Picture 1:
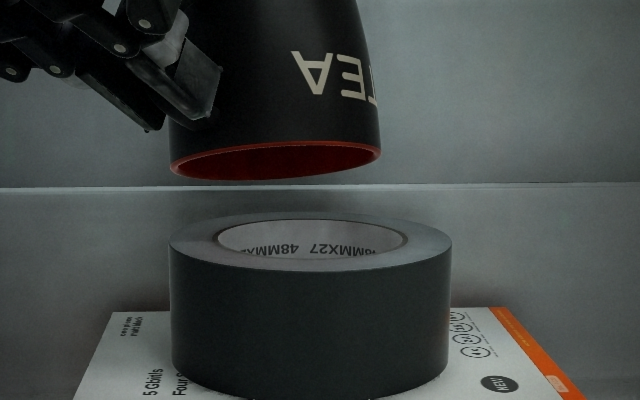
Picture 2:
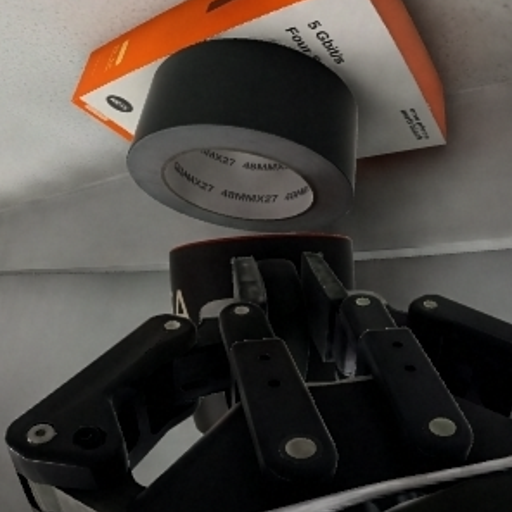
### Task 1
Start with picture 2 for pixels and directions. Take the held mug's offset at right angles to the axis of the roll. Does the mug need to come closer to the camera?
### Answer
No.

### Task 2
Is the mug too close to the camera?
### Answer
Yes.

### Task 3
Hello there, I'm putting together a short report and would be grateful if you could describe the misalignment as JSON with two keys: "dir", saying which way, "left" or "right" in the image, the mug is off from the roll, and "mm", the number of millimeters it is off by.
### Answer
{"dir": "right", "mm": 16.0}

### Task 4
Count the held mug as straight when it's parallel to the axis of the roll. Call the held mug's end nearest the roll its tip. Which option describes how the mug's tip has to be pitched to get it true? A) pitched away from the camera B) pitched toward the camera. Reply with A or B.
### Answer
A

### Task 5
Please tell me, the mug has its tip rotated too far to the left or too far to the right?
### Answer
Too far to the left.
